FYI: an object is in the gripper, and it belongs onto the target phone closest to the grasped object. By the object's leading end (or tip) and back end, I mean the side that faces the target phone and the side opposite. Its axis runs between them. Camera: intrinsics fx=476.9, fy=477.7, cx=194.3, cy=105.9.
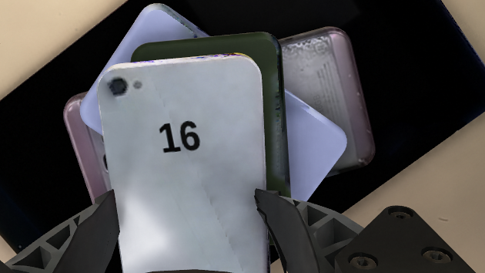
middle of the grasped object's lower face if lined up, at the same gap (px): [217, 162]
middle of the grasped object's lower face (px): [190, 197]

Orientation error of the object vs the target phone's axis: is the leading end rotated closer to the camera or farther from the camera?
closer

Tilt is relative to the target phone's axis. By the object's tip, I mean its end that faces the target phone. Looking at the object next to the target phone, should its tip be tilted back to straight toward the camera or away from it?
Its tip should be tilted back away from the camera.

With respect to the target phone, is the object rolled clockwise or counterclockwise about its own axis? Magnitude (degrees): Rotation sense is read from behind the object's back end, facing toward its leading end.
clockwise, 0.3 degrees
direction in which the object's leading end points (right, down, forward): [-0.02, -0.27, 0.96]
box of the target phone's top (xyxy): [128, 31, 294, 257]
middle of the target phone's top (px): [214, 148]

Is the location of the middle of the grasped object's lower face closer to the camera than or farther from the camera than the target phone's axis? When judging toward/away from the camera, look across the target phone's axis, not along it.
farther

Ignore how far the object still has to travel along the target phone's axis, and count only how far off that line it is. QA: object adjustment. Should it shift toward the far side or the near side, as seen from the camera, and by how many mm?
Near side, 12.9 mm
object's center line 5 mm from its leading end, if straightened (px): [190, 201]

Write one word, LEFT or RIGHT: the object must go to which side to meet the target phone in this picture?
RIGHT

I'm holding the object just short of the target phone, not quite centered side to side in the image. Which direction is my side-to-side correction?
Rightward.
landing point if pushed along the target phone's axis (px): [190, 179]
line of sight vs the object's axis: 26.6 degrees

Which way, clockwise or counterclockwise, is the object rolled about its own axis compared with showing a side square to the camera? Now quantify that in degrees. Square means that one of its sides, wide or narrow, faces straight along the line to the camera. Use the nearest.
counterclockwise, 4.1 degrees
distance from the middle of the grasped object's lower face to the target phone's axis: 17.9 mm
